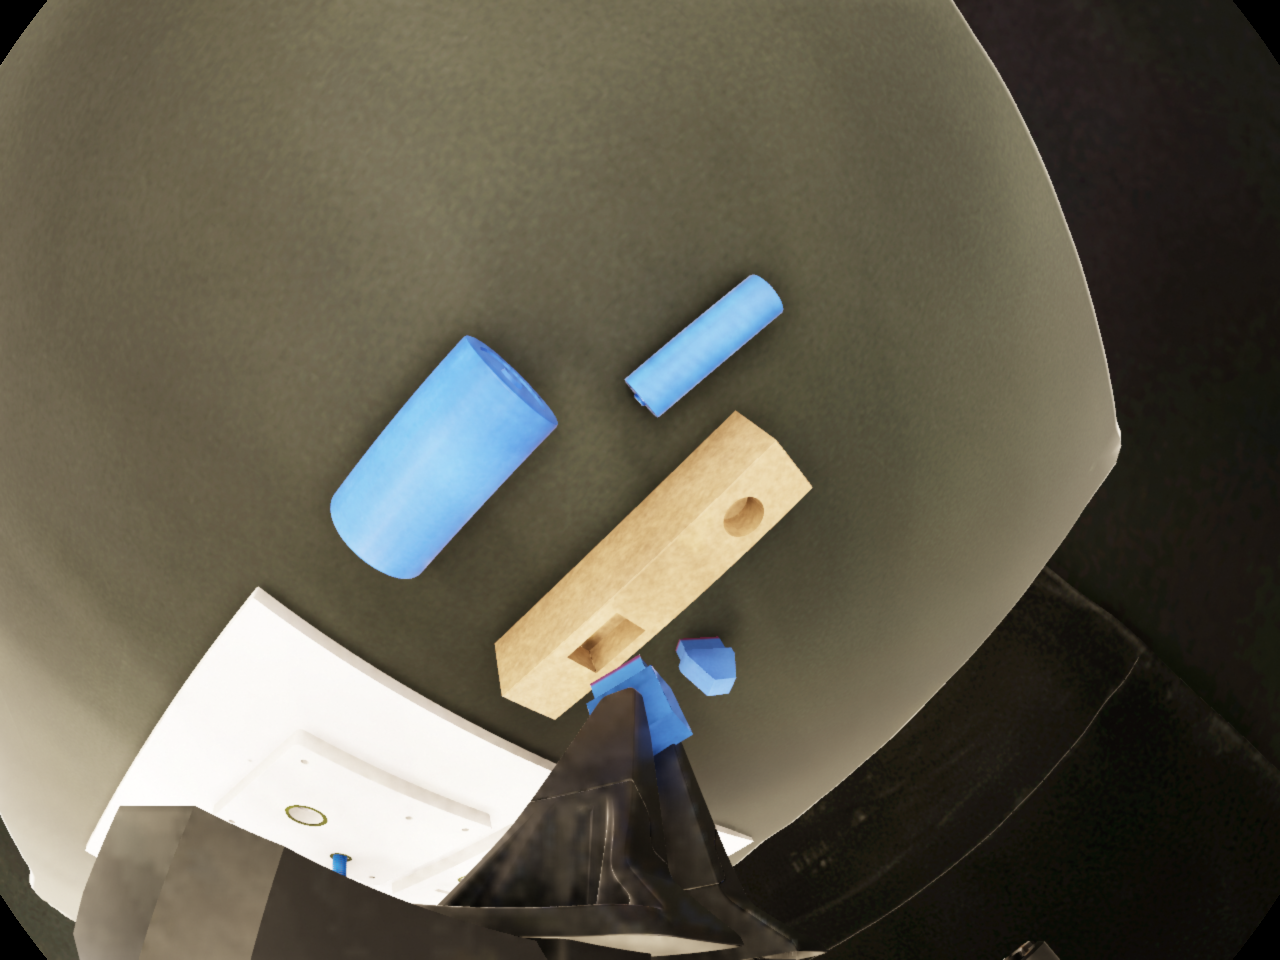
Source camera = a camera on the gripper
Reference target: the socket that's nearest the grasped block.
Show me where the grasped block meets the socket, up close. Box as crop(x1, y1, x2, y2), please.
crop(520, 570, 680, 730)
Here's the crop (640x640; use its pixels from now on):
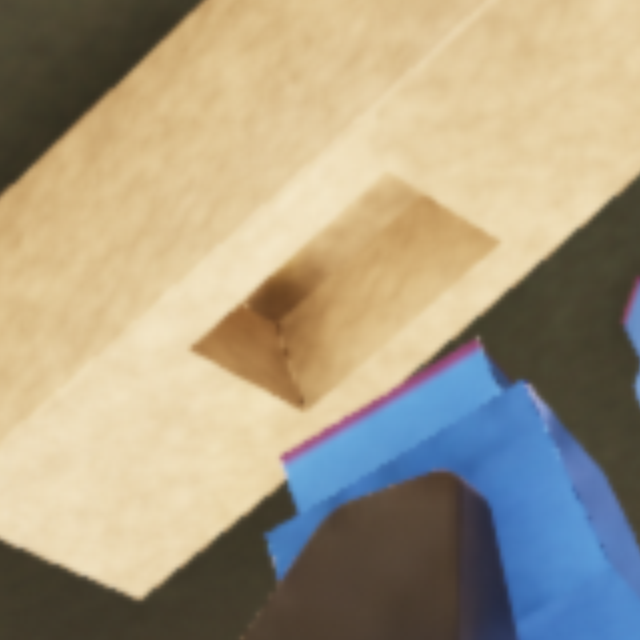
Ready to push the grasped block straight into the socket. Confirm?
No. Swing the grasped block's back end 5 degrees farther from the camera, pivoting on its leading end. Turn it 14 degrees counterclockwise, as seen from its back end. Move the grasped block 0.7 mm left and 2.0 mm farther from the camera. Then push it straight in.
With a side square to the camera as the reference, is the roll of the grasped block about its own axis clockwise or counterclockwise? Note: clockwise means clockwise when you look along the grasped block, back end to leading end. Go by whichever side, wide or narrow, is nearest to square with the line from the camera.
counterclockwise
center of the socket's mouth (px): (345, 297)
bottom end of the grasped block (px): (404, 428)
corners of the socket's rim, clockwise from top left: (186, 349), (388, 169), (502, 242), (305, 412)
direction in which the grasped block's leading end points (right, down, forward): [-0.28, -0.36, 0.89]
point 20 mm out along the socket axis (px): (414, 478)
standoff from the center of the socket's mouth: 16.8 mm
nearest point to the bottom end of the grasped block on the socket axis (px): (402, 447)
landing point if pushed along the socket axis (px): (346, 277)
